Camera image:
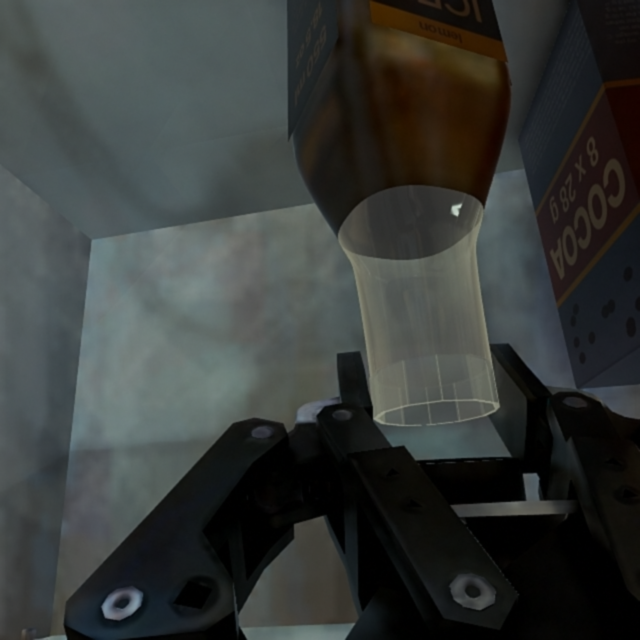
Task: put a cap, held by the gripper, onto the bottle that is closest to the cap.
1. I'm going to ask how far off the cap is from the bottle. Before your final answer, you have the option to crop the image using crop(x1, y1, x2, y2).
crop(320, 340, 570, 590)
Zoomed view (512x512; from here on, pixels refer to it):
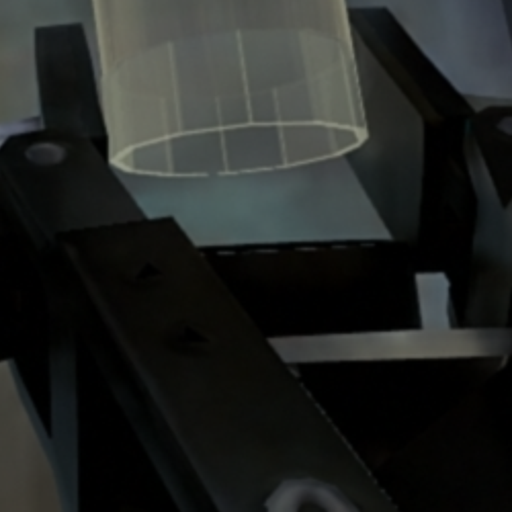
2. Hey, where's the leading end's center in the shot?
(246, 246)
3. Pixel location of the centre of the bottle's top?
(237, 152)
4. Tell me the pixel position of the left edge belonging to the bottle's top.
(109, 164)
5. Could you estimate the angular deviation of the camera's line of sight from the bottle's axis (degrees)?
80°
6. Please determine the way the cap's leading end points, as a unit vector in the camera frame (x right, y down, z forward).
[-0.05, -0.97, 0.23]
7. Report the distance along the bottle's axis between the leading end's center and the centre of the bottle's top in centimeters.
1.3 cm
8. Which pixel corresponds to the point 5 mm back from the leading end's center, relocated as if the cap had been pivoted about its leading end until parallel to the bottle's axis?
(252, 285)
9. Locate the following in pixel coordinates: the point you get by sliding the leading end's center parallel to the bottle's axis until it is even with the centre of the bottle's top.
(233, 149)
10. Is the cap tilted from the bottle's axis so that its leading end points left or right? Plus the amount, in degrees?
right, 2°
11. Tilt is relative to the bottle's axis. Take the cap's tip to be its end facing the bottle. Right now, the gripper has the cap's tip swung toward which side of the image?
Right
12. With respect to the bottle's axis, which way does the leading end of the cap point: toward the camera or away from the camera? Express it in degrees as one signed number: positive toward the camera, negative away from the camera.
8
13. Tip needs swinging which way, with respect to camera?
Away from the camera.
